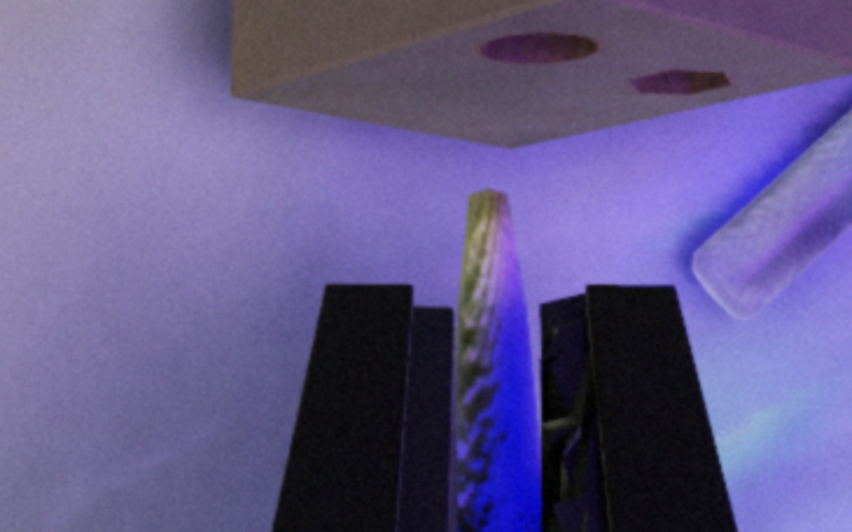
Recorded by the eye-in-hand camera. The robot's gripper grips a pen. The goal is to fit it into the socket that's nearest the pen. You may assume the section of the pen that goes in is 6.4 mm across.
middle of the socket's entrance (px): (539, 48)
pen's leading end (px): (488, 188)
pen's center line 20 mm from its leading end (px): (495, 451)
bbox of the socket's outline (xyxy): [480, 33, 598, 63]
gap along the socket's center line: 11.2 mm
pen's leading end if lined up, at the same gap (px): (544, 183)
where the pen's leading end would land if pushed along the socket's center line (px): (484, 55)
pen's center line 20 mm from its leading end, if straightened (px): (496, 450)
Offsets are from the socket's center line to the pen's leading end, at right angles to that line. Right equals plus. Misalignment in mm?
-4.6 mm
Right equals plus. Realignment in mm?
4.6 mm
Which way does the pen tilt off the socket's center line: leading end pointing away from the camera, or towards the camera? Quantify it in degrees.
towards, 2°
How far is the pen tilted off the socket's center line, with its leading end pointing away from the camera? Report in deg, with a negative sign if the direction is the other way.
-2
